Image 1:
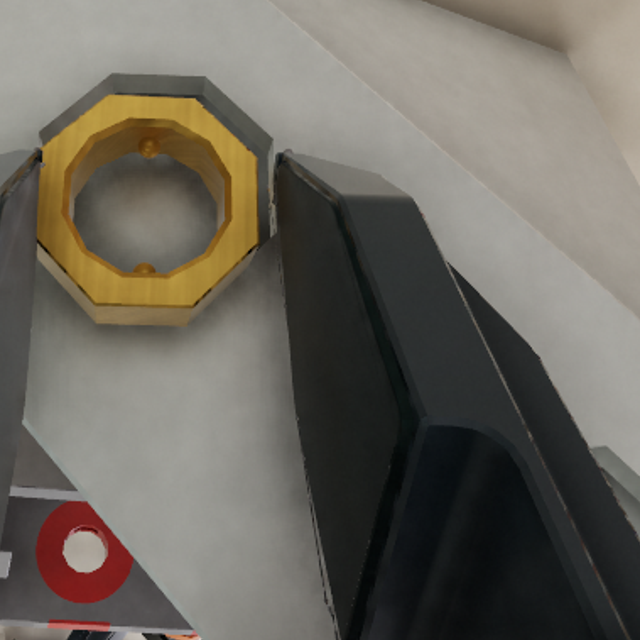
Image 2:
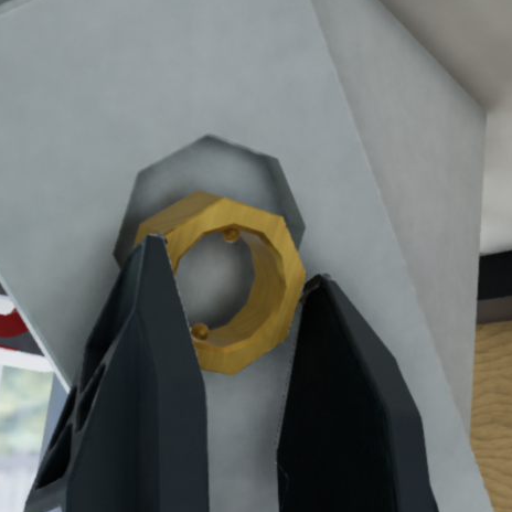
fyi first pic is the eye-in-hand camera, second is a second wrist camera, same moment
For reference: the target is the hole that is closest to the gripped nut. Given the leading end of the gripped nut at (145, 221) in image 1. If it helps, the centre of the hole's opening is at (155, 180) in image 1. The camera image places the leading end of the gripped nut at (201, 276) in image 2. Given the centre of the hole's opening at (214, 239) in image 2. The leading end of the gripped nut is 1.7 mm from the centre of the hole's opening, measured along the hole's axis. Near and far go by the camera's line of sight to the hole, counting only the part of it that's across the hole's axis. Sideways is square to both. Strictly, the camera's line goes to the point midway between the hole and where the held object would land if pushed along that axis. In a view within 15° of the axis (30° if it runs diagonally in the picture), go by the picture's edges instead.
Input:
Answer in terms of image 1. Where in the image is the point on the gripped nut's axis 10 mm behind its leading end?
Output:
(148, 194)
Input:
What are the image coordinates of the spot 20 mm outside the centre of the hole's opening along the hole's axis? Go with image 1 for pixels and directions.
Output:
(156, 117)
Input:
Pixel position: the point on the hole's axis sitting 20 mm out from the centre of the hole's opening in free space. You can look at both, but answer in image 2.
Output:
(270, 262)
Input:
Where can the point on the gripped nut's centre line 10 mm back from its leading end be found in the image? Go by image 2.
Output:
(229, 289)
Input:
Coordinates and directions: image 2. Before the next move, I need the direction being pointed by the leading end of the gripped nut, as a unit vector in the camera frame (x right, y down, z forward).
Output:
[-0.52, -0.22, 0.82]
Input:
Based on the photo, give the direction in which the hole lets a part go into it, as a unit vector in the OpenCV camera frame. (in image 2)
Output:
[-0.49, -0.22, 0.84]
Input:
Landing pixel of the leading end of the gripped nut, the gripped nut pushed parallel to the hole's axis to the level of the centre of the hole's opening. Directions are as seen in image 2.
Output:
(197, 274)
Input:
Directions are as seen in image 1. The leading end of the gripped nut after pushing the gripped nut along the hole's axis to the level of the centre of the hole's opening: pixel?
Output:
(145, 225)
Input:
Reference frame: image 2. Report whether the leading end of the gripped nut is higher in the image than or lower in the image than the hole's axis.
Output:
Lower
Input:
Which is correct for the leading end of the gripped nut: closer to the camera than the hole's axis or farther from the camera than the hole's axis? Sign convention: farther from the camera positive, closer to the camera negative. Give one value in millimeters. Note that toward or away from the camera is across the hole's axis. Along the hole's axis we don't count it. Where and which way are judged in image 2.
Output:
-0.2
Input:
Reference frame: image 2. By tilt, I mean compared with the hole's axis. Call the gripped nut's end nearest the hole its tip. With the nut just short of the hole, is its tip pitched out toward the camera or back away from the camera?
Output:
Out toward the camera
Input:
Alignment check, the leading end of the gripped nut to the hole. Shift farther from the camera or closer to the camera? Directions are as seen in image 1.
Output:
Farther
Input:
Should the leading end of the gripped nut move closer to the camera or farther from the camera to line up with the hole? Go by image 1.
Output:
Farther
